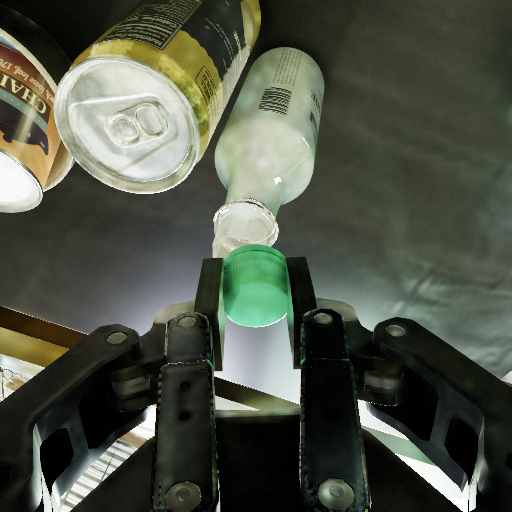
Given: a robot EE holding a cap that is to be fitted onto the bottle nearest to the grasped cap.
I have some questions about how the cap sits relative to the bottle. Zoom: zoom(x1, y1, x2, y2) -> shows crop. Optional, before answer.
zoom(180, 190, 320, 330)
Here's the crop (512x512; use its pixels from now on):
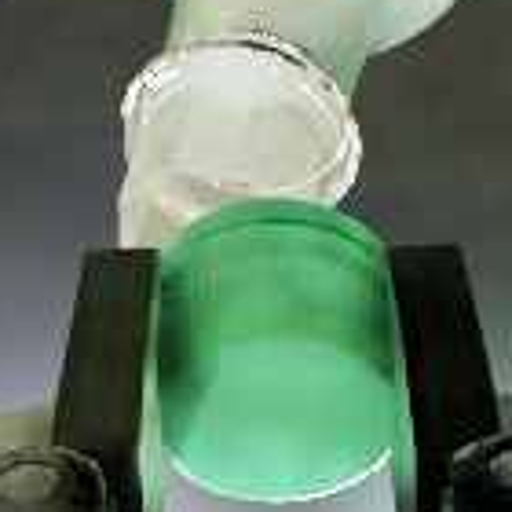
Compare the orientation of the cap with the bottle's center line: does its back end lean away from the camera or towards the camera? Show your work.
Leading end at (274,290)
10 mm back along its center line: (275,359)
If it were straight, that would be at (258,359)
The difference has a component of 3.2 px towards the camera
At about 7.01 px/mm, that's 3.2 / 7.01 = 0.5 mm
Its back end leans asin(0.5 / 10) = 3° that way, so its leading end points away from the camera
=> Towards
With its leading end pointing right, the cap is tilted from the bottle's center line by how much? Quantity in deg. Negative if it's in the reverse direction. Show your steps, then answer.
Leading end at (274,290)
10 mm back along its center line: (275,359)
If it were straight, that would be at (258,359)
The difference has a component of 16.9 px right
At about 10.18 px/mm, that's 16.9 / 10.18 = 1.7 mm
Its back end leans asin(1.7 / 10) = 10° that way, so its leading end points left
=> -10
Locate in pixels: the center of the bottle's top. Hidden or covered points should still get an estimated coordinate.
(211,239)
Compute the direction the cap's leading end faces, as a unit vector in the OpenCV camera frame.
[-0.01, -0.66, 0.75]
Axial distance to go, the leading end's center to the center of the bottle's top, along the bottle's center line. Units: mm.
4.9 mm
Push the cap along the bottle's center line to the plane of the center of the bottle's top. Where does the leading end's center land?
(282,258)
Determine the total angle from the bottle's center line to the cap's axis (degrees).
10
